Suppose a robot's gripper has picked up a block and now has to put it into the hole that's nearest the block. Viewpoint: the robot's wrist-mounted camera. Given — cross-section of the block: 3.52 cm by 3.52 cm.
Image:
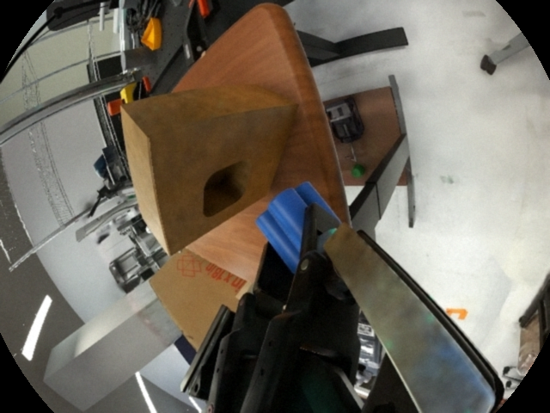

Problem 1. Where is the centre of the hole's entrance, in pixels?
[227, 188]
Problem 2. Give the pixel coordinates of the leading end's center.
[282, 202]
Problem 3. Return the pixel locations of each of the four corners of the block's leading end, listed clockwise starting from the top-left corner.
[277, 192], [313, 178], [285, 208], [250, 226]
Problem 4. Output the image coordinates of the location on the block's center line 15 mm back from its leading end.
[296, 220]
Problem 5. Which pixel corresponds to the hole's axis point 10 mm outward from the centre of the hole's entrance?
[237, 197]
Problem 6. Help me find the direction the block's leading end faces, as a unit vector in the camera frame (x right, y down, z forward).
[-0.59, -0.78, 0.22]
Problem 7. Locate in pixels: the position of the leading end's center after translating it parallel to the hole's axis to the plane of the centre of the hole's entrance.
[245, 172]
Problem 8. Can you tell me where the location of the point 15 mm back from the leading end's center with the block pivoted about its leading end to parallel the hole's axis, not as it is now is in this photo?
[300, 216]
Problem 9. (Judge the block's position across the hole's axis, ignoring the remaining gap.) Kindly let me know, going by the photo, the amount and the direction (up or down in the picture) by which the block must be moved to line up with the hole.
Down, 16.0 mm
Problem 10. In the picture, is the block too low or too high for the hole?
It's too high in the picture.
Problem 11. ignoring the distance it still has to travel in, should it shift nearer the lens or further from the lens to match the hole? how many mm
nearer the lens, 4.0 mm
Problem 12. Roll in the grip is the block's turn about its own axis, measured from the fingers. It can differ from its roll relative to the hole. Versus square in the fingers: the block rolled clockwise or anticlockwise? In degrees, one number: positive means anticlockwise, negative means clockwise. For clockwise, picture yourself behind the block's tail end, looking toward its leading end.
10
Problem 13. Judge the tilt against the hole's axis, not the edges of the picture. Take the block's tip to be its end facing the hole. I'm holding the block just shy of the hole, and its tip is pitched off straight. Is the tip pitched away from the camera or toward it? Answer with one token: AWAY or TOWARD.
TOWARD
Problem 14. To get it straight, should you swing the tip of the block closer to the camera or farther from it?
farther
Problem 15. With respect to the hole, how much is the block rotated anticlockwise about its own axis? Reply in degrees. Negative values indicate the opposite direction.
-5
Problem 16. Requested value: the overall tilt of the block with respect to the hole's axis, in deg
14 degrees
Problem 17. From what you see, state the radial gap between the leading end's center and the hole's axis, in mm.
16.5 mm
